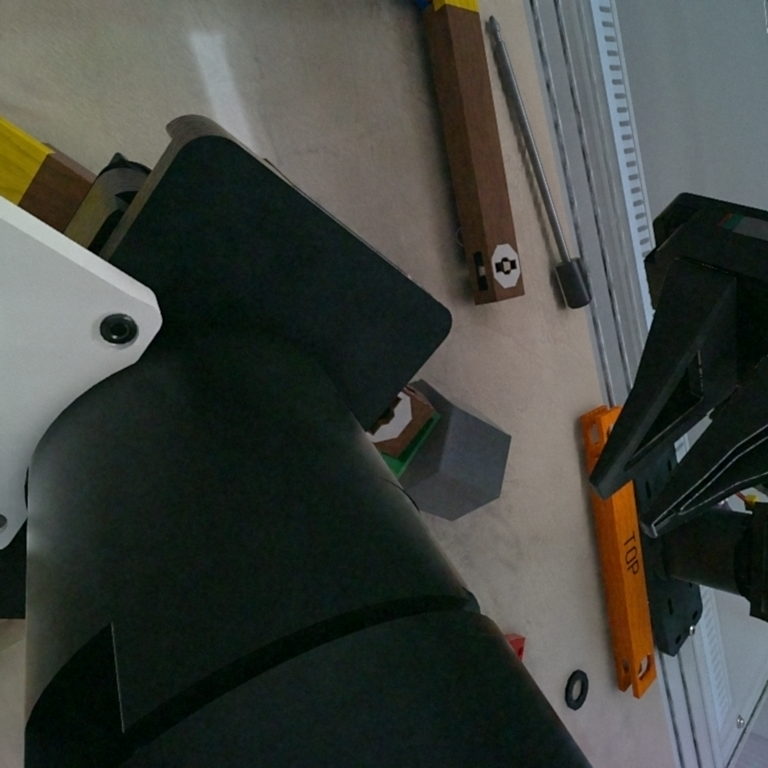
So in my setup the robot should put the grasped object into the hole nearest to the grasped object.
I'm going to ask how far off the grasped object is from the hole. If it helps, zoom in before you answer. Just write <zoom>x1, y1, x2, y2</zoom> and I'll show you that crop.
<zoom>350, 400, 490, 540</zoom>
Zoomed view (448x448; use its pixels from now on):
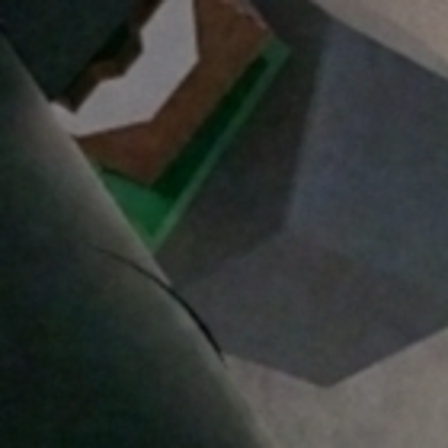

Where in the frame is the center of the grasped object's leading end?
(192, 83)

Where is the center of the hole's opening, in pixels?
(179, 117)

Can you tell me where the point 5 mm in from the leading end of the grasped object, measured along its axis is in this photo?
(163, 66)

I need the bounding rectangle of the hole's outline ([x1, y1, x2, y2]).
[95, 2, 270, 237]

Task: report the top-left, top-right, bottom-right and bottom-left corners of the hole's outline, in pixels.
(204, 2), (270, 62), (152, 237), (95, 167)

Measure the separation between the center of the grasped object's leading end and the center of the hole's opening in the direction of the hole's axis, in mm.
4.0 mm

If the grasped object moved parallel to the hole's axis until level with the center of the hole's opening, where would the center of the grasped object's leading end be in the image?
(213, 93)

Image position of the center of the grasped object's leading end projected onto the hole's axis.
(157, 107)

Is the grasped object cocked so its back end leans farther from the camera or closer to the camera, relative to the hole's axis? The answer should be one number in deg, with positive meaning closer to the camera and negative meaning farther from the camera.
-8.4

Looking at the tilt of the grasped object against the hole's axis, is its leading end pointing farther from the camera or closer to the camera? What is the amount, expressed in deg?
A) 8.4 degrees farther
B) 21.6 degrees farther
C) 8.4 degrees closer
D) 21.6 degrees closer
C

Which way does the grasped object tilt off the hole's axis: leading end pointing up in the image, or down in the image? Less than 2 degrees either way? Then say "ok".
Down

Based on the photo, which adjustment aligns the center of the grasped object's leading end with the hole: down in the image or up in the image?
Down

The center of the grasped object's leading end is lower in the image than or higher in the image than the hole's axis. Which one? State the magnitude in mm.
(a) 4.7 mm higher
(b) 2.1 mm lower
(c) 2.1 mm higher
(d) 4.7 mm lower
a

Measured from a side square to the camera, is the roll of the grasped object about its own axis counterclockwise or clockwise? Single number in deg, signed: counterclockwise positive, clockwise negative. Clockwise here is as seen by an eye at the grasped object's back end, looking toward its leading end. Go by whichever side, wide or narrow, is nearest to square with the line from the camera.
-13.3

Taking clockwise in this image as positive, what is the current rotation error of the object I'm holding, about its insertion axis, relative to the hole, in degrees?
+3.7°

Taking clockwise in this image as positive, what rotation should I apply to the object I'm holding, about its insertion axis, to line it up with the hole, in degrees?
-3.7°

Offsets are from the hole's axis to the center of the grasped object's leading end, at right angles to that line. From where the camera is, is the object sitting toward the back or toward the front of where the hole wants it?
front
